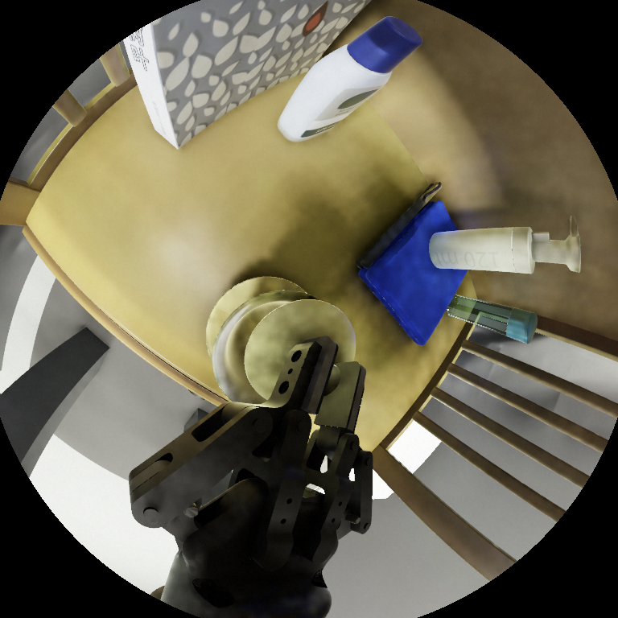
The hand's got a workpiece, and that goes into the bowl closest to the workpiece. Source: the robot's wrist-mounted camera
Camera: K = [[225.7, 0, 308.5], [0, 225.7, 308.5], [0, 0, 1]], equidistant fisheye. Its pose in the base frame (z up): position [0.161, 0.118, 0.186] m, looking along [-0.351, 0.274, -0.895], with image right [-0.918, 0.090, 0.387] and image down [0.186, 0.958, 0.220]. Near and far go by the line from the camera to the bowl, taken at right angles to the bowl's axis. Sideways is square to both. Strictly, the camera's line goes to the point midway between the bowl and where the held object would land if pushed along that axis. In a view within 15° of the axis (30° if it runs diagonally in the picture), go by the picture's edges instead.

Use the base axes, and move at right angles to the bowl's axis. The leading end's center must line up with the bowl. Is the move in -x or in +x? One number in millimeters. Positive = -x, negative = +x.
-12
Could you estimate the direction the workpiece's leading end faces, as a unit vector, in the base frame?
[-0.03, -0.02, -1.00]
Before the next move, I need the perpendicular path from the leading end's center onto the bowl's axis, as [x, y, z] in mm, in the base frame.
[12.5, 1.0, 0.0]
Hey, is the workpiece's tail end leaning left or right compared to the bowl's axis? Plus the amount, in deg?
Left, 2 deg
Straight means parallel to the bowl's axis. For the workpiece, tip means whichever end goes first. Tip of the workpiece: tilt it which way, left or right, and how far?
2° to the left
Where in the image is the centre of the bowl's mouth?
(282, 359)
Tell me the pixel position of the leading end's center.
(304, 357)
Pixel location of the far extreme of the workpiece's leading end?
(330, 391)
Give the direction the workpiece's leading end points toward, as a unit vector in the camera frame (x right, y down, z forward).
[-0.36, -0.25, 0.90]
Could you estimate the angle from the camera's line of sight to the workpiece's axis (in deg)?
34 deg
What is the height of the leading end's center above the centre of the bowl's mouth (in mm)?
7 mm
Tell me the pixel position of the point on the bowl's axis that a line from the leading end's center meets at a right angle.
(285, 364)
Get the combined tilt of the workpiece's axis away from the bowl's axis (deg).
2 deg
